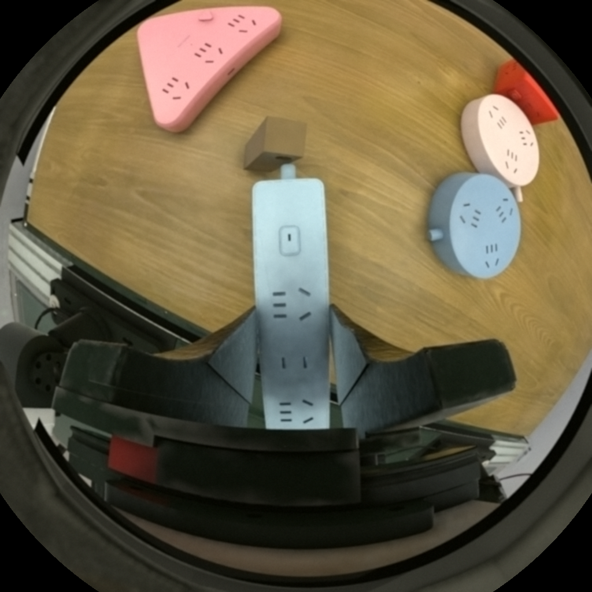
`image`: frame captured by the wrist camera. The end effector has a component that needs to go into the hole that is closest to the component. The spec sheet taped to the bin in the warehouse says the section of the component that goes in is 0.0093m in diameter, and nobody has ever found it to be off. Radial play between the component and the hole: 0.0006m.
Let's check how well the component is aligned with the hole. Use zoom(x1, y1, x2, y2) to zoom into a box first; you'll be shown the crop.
zoom(250, 130, 350, 230)
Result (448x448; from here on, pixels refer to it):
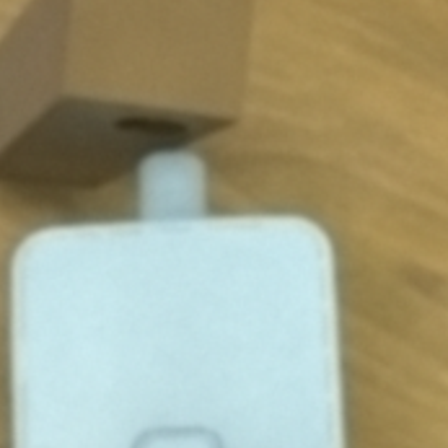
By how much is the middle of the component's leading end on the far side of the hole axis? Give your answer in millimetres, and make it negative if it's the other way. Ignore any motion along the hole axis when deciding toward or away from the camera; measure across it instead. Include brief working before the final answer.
Leading end at [171, 163], hole at [150, 126]
Gap along the axis ≈ 3.6 mm
Pushed straight in, it lands at [173, 140]
Its miss has a component of 12.7 px further from the camera
Scale that way ≈ 1.44 px/mm
Offset = 12.7 / 1.44 = 8.8 mm
Answer: +8.8
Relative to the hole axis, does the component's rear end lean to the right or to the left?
right
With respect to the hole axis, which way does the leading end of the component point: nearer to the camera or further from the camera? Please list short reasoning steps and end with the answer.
If it were straight, the component would be seen about 79° from end-on
It's seen about 65° from end-on
Its rear end leans 79 - 65 = 14° nearer to the camera, so its leading end points further from the camera
Answer: further
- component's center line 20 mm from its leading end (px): [175, 287]
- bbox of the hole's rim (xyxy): [112, 117, 188, 134]
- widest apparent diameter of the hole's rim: 76 px
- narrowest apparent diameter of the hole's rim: 16 px
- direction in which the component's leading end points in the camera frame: [-0.04, -1.00, -0.09]
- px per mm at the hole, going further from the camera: 1.5
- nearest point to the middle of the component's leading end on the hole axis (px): [148, 150]
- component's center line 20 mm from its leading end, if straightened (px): [159, 294]
